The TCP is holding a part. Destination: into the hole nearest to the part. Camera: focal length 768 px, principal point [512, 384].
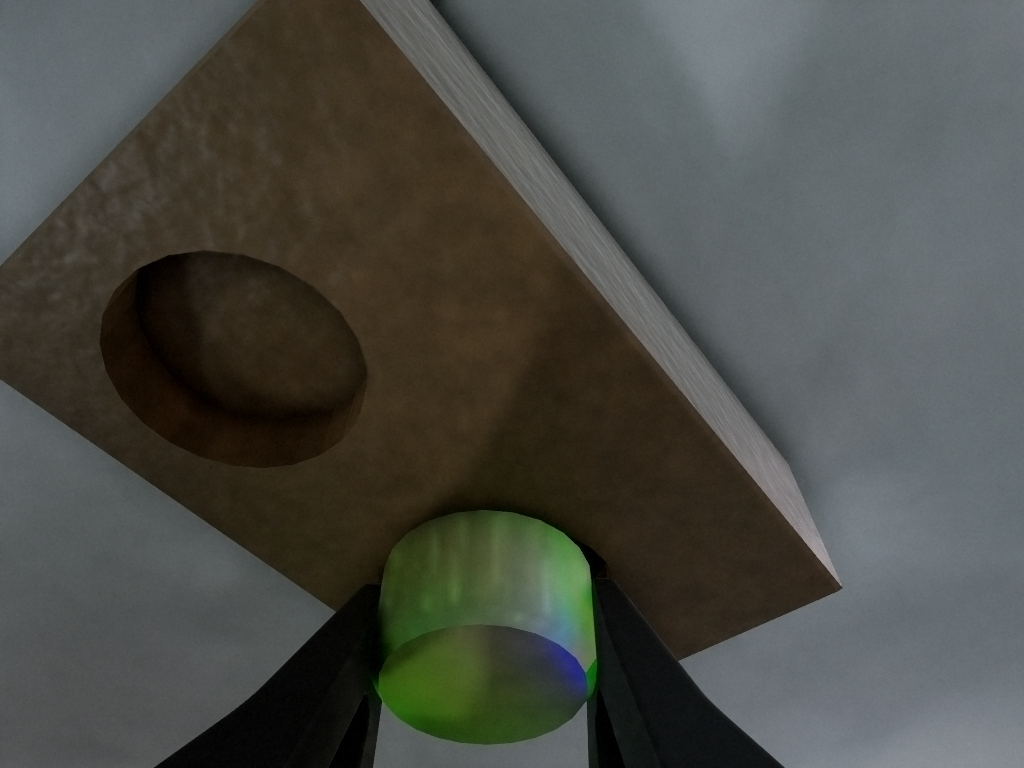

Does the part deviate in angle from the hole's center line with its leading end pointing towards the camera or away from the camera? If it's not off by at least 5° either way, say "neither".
neither
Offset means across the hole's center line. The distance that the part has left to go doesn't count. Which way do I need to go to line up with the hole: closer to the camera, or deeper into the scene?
Deeper into the scene.
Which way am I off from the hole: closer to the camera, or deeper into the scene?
Closer to the camera.
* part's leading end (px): [487, 583]
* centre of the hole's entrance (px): [513, 598]
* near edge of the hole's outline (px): [515, 525]
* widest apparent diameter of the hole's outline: 207 px
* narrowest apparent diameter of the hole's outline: 135 px
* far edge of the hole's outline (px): [512, 660]
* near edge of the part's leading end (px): [487, 509]
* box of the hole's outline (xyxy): [410, 525, 617, 660]
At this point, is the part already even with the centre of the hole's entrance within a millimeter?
yes
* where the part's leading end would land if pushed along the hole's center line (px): [487, 579]
